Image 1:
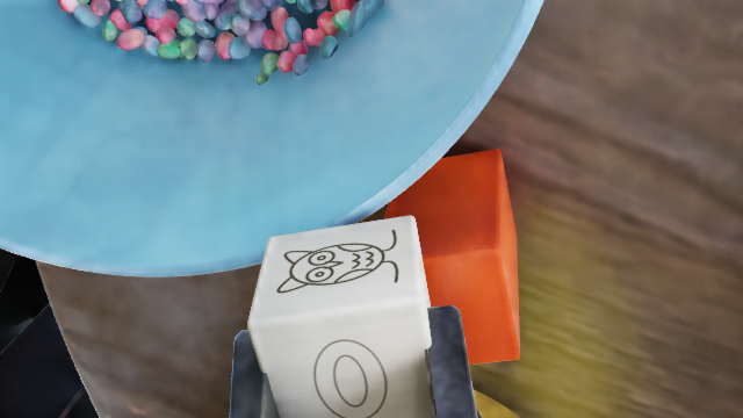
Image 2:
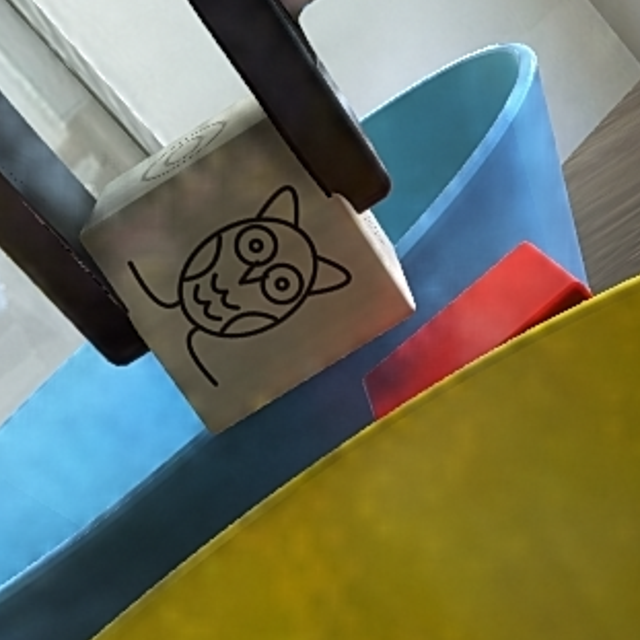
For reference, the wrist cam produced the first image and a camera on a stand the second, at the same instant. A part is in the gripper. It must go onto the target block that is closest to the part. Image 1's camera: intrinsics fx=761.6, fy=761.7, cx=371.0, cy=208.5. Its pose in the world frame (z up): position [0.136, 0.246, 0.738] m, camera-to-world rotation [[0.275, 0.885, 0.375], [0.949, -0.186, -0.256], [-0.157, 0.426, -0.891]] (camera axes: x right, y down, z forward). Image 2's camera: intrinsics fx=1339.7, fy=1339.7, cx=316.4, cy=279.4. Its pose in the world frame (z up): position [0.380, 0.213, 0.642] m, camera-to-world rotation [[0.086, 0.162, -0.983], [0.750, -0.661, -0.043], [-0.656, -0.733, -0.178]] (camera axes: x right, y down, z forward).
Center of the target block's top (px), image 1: [444, 314]
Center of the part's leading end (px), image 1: [354, 286]
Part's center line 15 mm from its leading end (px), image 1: [352, 330]
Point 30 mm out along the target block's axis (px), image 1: [432, 404]
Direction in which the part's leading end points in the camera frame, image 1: [0.00, -0.46, 0.89]
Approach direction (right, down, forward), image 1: [0.16, -0.43, 0.89]
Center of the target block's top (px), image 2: [458, 333]
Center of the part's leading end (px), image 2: [310, 337]
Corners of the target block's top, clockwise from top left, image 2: [358, 379], [525, 236], [579, 278], [380, 447]
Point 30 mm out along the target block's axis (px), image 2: [294, 146]
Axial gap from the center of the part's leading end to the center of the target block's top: 8.4 mm
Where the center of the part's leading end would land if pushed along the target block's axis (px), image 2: [352, 383]
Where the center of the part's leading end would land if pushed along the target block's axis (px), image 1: [361, 266]

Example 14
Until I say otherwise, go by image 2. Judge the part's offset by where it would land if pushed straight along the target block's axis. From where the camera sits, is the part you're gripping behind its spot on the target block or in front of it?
Behind

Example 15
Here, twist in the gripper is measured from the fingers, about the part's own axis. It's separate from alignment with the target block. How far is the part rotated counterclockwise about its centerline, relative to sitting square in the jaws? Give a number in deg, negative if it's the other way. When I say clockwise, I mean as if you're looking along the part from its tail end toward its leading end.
2

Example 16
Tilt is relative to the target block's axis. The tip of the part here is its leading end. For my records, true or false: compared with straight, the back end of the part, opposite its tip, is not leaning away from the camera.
True

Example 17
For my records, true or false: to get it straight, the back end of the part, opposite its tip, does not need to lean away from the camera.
False

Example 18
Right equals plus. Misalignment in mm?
-14.3 mm

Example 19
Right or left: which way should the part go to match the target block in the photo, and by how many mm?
Right, 14.3 mm

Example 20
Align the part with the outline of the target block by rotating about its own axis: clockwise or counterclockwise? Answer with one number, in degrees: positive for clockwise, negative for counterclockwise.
-4

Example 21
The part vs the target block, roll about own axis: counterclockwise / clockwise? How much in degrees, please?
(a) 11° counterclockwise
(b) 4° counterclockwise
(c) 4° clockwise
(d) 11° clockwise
c

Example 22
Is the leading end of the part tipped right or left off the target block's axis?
Left

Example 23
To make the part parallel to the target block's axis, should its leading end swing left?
No

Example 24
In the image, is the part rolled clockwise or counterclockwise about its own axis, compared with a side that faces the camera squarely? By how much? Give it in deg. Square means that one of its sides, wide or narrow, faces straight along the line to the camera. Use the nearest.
8° clockwise

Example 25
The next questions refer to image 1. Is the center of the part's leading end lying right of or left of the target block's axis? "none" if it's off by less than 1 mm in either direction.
Left

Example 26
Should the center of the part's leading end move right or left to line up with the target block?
Right
